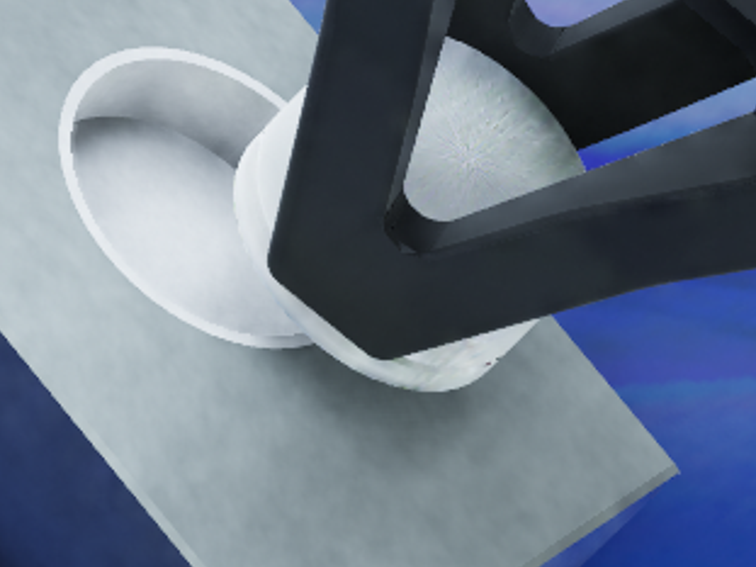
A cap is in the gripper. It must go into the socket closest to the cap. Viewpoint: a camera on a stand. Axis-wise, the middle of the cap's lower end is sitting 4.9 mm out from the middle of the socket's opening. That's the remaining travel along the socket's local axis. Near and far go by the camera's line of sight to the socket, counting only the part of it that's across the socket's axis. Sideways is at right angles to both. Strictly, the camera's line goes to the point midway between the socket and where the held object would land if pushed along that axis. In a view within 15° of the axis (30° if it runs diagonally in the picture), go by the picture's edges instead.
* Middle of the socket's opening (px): x=217, y=196
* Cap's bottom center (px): x=372, y=253
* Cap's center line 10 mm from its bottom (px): x=431, y=193
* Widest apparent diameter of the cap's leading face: 328 px
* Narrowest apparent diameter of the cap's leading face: 204 px
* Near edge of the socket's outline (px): x=140, y=277
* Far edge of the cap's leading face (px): x=439, y=178
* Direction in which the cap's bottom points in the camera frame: [-0.54, 0.55, 0.64]
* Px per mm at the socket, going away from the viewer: 6.9
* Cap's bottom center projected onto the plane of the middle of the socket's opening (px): x=345, y=282
